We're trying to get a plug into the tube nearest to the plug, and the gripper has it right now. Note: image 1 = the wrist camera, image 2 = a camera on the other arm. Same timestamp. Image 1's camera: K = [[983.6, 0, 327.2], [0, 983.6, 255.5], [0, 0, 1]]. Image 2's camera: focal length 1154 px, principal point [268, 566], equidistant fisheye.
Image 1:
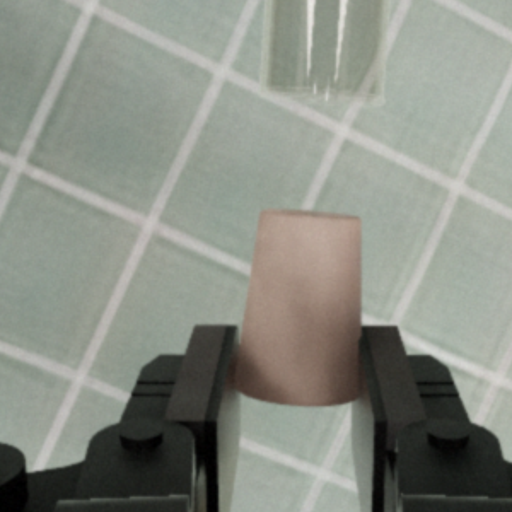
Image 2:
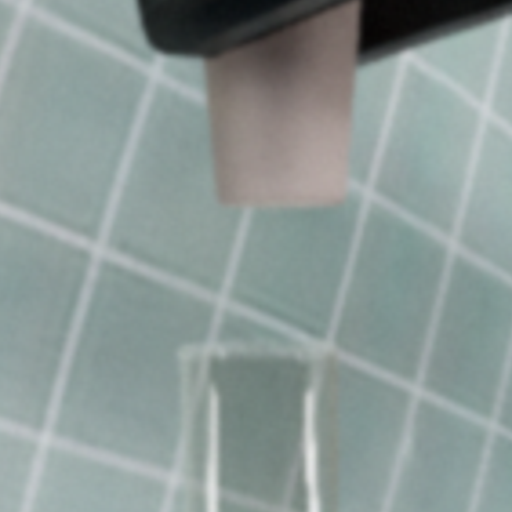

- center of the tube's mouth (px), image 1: [320, 101]
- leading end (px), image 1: [310, 212]
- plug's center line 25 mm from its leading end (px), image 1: [298, 375]
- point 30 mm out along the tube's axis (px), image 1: [307, 294]
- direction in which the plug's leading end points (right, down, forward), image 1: [0.08, -0.99, -0.09]
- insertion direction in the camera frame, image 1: [0.07, -0.99, -0.10]
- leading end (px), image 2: [281, 204]
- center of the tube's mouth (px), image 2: [258, 345]
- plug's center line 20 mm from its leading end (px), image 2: [279, 41]
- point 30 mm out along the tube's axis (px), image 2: [252, 101]
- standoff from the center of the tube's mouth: 17 mm
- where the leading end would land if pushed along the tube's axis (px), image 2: [284, 345]
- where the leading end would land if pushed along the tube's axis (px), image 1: [318, 99]
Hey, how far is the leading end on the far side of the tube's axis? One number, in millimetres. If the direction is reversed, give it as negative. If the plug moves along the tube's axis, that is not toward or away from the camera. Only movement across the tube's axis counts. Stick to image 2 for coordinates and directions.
-2
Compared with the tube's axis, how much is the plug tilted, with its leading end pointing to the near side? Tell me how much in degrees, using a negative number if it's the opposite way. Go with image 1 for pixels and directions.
-1
